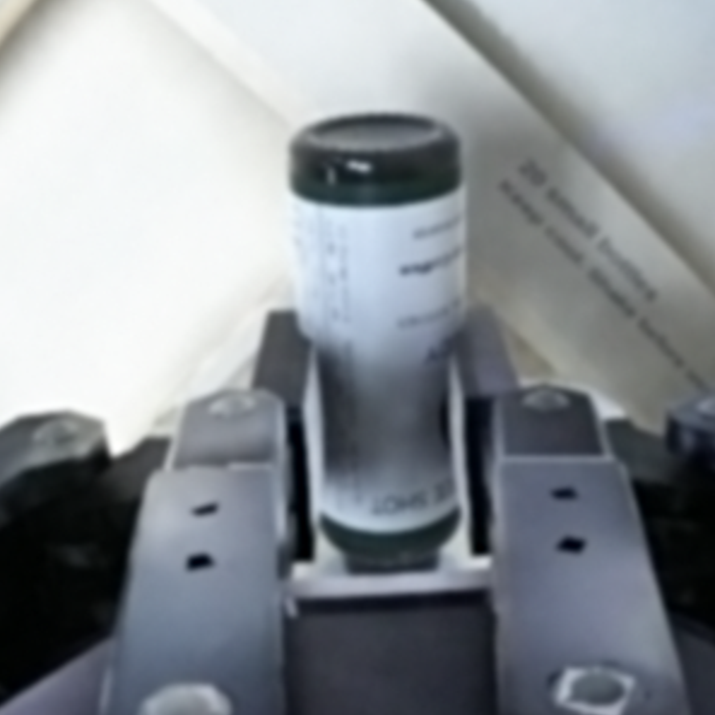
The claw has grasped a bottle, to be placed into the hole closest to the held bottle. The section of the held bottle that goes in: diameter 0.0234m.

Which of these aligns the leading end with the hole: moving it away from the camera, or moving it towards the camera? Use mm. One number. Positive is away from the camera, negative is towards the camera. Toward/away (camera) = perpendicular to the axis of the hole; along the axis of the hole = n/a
+1.5
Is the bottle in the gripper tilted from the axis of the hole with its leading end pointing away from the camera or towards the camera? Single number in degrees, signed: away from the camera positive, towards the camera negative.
+7
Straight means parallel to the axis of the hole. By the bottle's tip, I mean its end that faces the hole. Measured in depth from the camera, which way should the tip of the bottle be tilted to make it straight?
Toward the camera
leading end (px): [391, 557]
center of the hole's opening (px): [390, 576]
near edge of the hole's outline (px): [392, 617]
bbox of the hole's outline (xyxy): [318, 541, 463, 616]
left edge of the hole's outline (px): [318, 579]
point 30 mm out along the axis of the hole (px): [384, 409]
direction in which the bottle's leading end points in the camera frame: [0.02, 0.87, 0.49]
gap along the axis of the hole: 4.6 mm
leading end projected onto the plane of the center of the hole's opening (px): [392, 581]
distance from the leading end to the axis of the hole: 1.5 mm
